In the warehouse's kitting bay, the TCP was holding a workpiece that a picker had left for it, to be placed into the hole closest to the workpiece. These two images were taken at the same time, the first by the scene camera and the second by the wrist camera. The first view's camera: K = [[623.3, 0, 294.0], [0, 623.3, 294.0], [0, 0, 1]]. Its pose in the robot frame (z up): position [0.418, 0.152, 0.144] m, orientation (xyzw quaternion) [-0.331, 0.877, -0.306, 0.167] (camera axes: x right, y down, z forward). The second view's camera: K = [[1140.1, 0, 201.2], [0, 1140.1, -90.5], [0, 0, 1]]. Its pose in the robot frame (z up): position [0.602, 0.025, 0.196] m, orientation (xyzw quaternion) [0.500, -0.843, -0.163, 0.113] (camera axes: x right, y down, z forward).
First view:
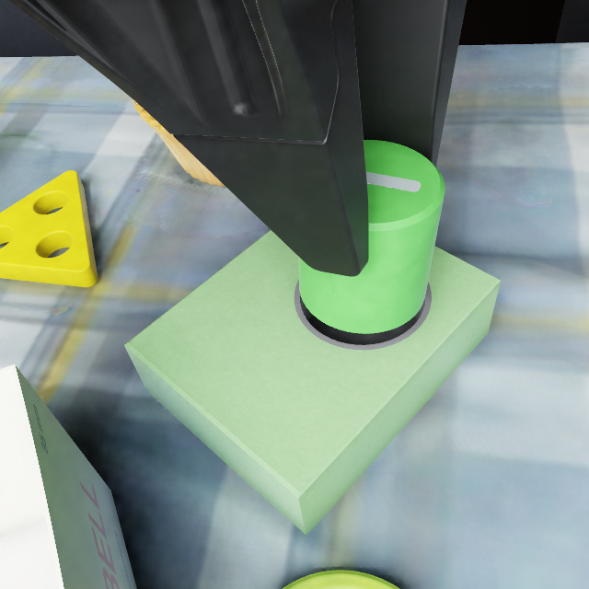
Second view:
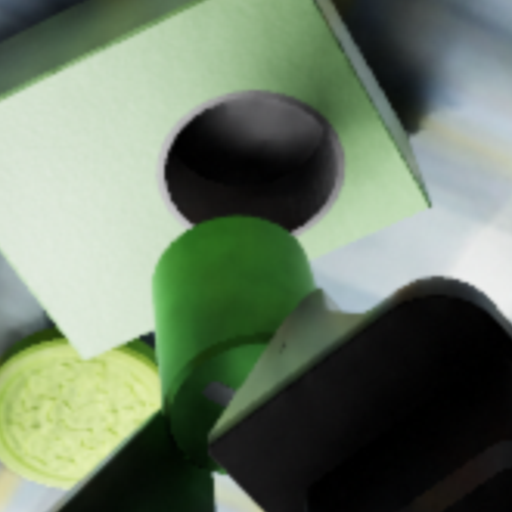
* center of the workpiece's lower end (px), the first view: (361, 288)
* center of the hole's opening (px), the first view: (362, 294)
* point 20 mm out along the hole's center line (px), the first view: (361, 238)
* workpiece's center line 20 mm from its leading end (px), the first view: (367, 219)
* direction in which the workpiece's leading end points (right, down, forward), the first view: [0.03, 0.68, 0.73]
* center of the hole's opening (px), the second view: (251, 171)
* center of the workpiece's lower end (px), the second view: (230, 279)
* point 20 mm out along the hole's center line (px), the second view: (259, 243)
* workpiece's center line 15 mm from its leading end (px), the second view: (242, 340)
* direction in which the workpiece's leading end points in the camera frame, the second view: [-0.10, -0.37, 0.93]
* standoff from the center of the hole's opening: 1.60 cm
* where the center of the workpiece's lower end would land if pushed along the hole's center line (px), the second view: (226, 220)
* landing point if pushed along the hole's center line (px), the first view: (362, 331)
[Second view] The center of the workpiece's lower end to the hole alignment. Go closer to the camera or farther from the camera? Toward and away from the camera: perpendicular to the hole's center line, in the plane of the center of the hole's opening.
closer
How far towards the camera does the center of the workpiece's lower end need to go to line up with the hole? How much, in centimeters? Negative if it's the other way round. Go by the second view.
1.05
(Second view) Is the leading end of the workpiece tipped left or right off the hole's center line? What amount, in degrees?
4.4 degrees left
